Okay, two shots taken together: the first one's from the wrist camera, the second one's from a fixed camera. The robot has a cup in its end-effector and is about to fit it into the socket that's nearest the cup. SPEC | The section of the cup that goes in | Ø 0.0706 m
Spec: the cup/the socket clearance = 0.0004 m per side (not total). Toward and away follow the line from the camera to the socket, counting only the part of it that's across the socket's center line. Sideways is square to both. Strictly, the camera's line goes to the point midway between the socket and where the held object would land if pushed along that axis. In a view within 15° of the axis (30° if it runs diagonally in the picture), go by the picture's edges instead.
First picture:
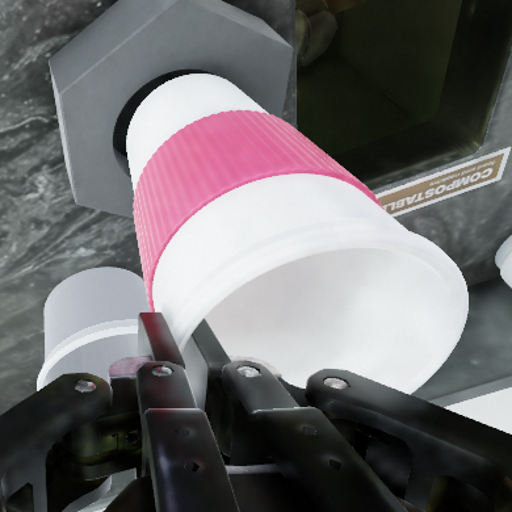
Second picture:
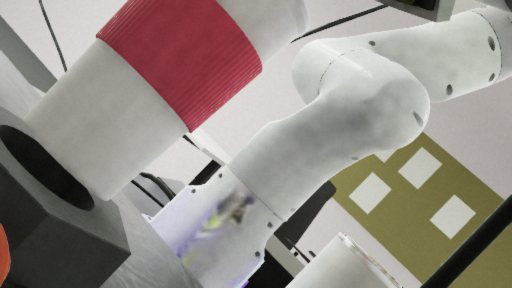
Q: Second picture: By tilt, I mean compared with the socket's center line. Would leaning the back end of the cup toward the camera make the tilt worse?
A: No
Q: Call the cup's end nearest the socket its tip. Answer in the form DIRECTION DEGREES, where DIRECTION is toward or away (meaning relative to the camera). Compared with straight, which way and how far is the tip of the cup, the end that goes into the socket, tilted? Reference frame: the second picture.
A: toward 8
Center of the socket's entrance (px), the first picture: [176, 133]
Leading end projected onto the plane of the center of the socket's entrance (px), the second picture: [53, 173]
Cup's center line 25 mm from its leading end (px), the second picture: [95, 131]
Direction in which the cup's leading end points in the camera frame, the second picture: [-0.70, 0.70, -0.13]
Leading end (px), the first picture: [188, 137]
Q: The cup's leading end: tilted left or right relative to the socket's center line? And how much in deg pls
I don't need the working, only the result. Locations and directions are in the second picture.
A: 2 degrees left
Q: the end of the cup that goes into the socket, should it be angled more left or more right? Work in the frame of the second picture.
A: right
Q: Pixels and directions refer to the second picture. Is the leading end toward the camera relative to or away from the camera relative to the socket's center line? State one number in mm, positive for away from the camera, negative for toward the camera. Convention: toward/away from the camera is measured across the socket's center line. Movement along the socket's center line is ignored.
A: -1
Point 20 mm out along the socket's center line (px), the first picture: [187, 153]
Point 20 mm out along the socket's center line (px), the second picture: [71, 142]
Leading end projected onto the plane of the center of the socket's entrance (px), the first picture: [183, 128]
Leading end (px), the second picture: [64, 161]
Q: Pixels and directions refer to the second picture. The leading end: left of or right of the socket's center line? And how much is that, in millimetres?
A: 4 mm right
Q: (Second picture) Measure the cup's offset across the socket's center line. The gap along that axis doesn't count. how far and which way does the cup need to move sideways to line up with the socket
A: 4 mm left
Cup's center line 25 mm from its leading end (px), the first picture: [200, 158]
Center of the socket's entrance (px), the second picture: [48, 167]
